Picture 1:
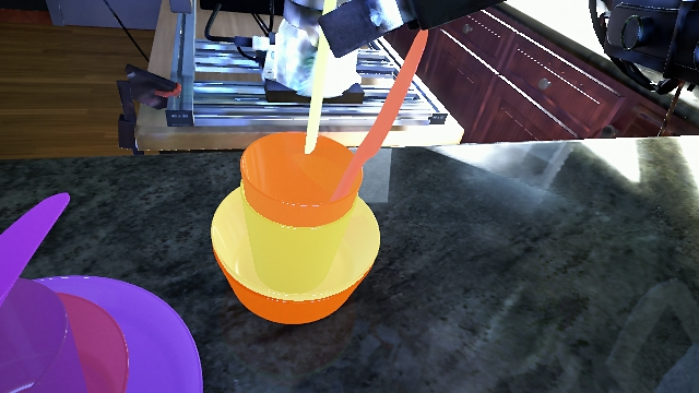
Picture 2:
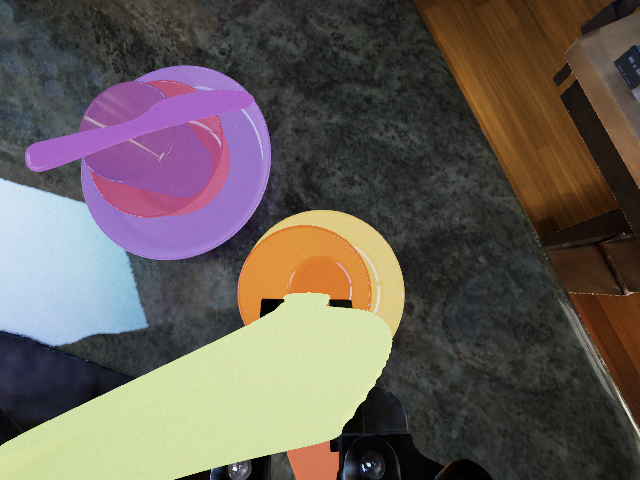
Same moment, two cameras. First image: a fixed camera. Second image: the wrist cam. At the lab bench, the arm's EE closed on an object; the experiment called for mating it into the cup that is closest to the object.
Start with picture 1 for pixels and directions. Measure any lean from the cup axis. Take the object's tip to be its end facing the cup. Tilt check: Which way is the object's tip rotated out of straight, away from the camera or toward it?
The tip is rotated 7.3° toward the camera.
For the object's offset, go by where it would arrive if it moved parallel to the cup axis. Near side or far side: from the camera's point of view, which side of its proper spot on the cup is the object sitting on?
Far side
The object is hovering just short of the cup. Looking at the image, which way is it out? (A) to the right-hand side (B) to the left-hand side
A
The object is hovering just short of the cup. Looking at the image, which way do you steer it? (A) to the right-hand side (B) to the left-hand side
B
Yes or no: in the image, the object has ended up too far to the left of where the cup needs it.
No
